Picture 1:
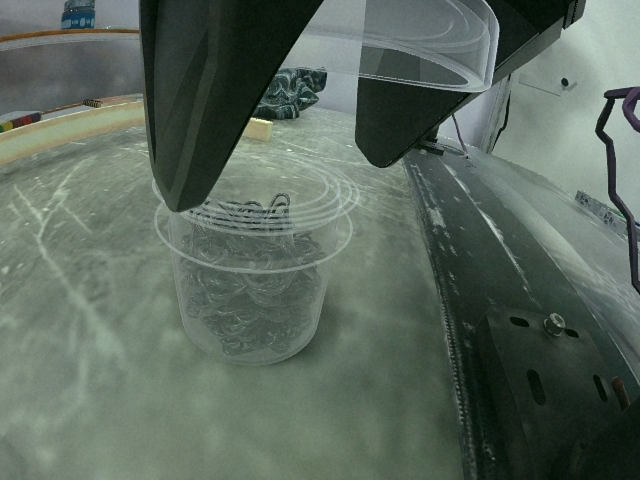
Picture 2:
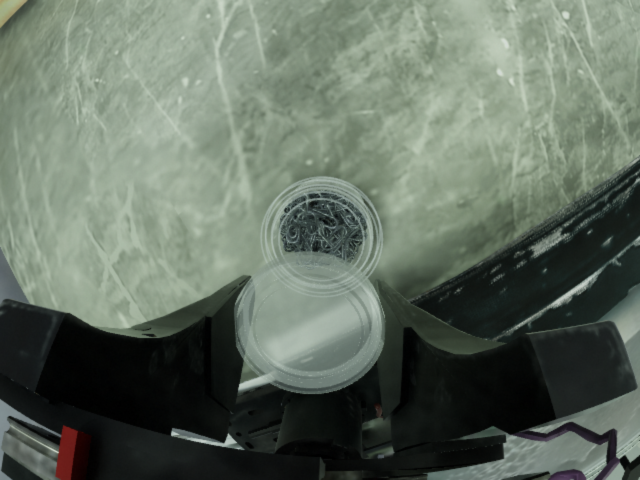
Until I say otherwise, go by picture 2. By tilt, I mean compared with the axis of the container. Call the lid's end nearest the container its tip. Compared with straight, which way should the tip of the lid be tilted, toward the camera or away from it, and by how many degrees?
Toward the camera, 4.0°
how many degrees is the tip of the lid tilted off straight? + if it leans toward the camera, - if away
-4.0°
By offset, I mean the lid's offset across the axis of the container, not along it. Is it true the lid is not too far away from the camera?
No
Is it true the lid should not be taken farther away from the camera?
Yes
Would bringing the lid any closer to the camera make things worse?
No
